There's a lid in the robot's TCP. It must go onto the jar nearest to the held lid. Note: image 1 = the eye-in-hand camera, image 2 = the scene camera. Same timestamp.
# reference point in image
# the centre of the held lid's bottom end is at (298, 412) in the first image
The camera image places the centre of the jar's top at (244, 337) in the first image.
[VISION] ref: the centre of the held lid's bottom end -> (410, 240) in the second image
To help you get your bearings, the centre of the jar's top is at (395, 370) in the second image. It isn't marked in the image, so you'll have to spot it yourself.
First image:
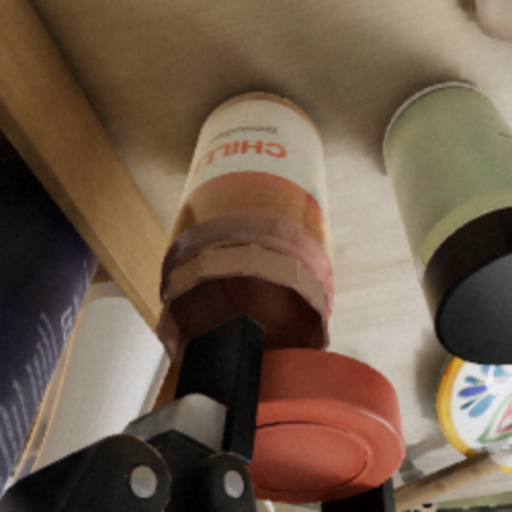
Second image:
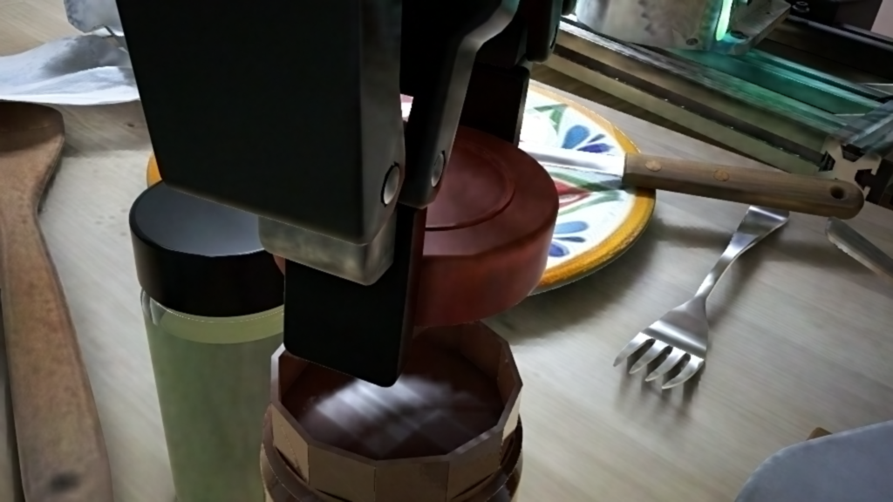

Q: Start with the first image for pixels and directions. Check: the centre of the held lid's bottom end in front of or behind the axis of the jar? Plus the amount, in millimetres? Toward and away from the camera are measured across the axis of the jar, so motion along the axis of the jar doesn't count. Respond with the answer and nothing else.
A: Behind, 10.6 mm
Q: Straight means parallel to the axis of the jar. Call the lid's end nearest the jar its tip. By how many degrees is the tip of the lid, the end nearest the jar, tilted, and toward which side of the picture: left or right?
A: 2° to the right
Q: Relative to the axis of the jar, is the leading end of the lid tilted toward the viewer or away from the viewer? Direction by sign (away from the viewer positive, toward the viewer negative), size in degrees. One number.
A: -1
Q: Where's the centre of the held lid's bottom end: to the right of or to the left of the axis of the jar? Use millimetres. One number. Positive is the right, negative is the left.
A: 15.8
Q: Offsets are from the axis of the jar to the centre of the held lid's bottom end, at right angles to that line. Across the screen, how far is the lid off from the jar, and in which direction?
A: 15.8 mm to the right
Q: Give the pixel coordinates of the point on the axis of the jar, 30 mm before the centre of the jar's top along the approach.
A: (237, 427)
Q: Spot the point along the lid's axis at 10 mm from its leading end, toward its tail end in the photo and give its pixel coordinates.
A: (298, 444)
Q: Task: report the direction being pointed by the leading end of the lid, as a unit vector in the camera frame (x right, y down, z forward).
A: [0.00, -0.74, 0.68]
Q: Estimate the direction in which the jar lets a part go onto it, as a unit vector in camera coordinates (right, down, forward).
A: [-0.03, -0.72, 0.69]
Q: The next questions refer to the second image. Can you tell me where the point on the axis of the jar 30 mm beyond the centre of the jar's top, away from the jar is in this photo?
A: (400, 241)
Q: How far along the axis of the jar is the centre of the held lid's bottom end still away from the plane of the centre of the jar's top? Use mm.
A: 18.1 mm
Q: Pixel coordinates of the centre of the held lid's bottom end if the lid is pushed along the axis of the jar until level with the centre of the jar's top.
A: (407, 311)
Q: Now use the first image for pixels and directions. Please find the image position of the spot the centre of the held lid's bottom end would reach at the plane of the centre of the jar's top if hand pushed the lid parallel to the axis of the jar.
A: (297, 362)
